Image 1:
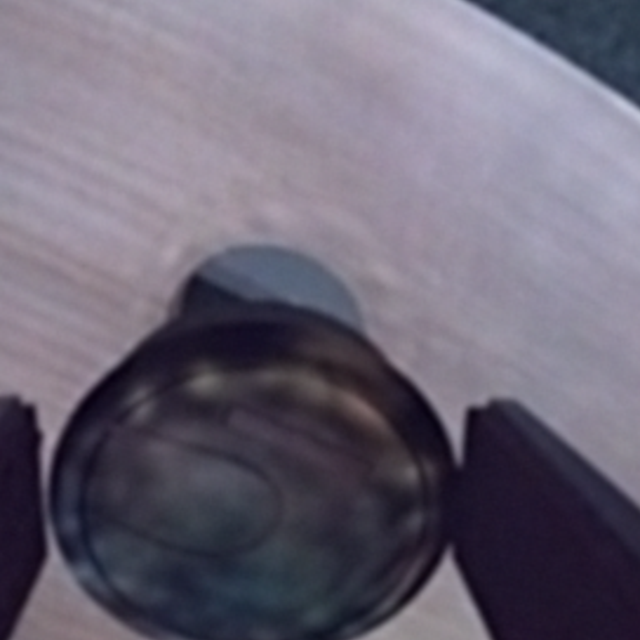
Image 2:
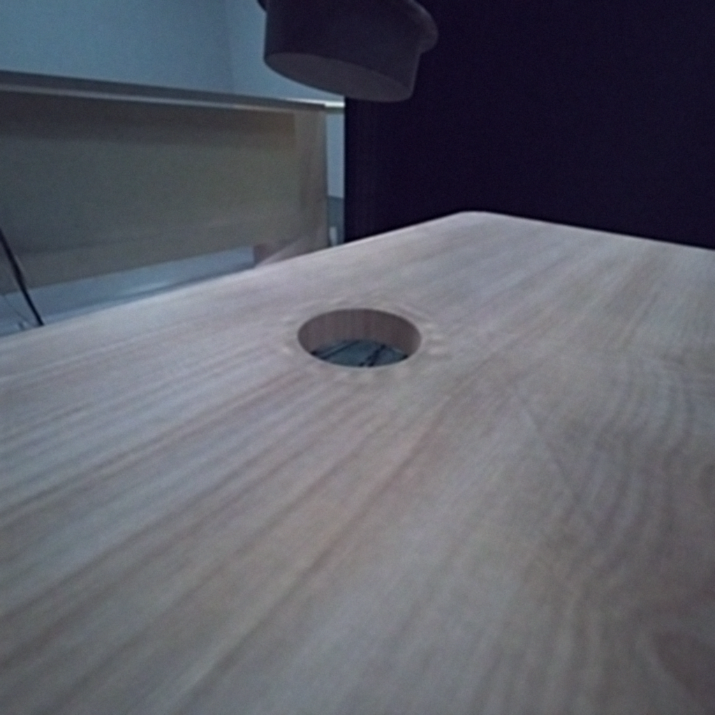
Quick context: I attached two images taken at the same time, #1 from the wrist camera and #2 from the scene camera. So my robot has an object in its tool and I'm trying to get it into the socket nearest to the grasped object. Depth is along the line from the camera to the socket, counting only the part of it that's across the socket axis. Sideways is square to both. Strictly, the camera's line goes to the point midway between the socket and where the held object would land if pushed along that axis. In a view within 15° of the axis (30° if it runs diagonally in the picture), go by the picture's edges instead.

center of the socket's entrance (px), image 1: (263, 345)
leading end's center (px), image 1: (255, 450)
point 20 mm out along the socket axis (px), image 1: (248, 378)
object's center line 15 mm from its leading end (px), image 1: (256, 519)
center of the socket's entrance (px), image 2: (359, 333)
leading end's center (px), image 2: (338, 80)
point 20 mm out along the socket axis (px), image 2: (361, 280)
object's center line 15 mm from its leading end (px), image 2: (347, 14)
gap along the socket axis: 75 mm
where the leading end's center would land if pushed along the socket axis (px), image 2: (338, 317)
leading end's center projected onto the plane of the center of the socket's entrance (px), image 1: (308, 297)
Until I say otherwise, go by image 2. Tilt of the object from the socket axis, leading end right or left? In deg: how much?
left, 9°
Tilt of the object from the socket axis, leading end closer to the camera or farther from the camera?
closer
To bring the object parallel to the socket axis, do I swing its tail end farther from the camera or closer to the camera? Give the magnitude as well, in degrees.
closer, 7°
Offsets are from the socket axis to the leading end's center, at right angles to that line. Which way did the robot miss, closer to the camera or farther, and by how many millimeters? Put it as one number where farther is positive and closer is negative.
+12 mm
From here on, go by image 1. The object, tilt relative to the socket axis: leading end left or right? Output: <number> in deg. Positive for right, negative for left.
-11
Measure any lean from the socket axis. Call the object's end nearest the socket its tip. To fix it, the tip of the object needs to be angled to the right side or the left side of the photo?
It needs to be angled to the right side.
